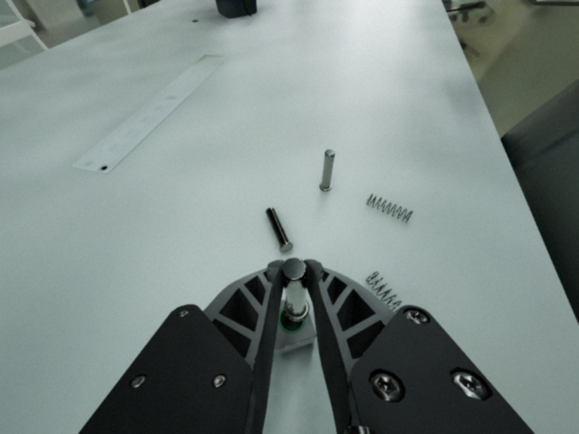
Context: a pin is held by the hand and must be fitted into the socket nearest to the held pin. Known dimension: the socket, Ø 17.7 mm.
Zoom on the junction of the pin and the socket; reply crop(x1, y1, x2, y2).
crop(240, 270, 340, 370)
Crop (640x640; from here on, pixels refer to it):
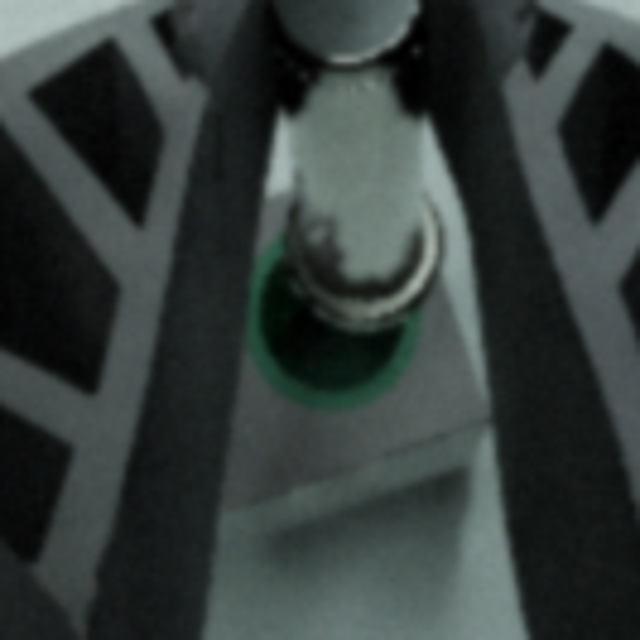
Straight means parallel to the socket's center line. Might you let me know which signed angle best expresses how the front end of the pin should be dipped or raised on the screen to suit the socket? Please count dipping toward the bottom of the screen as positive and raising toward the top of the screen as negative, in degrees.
-4°
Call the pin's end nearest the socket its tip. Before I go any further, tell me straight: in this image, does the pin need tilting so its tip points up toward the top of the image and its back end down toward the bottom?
Yes
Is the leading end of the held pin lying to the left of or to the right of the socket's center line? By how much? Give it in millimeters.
4.3 mm right
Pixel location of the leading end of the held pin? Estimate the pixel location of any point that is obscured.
[363, 246]
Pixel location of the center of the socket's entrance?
[331, 310]
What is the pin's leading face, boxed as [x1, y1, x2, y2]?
[284, 167, 443, 331]
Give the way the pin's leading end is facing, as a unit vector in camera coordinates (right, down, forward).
[0.05, 0.63, 0.78]
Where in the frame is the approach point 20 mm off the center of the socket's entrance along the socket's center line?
[325, 272]
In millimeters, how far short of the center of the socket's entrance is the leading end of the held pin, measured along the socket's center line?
Can't tell exactly when looking along the axis: about 14 to 34 mm. A look from the side would settle it.
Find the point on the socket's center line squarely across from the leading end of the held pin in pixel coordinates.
[321, 245]
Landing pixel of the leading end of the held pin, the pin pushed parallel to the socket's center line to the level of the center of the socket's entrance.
[367, 311]
